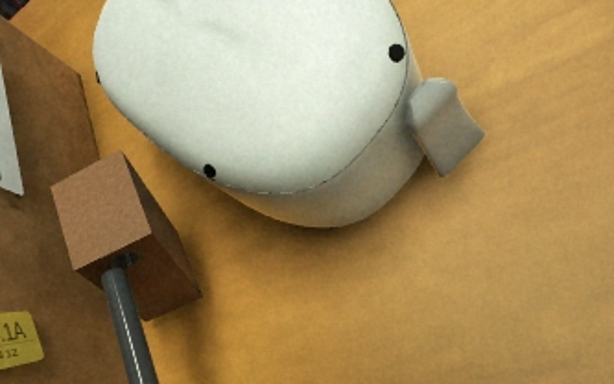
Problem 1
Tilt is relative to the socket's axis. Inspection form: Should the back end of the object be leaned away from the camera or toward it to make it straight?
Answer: The back end should be leaned 4.1° away from the camera.
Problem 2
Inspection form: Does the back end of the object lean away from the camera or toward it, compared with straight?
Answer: The back end leans 4.1° toward the camera.
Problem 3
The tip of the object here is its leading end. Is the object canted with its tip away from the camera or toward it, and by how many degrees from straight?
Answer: Tip away from the camera, 4.1°
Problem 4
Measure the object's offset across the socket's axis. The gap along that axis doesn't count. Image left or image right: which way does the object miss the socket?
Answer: Image left
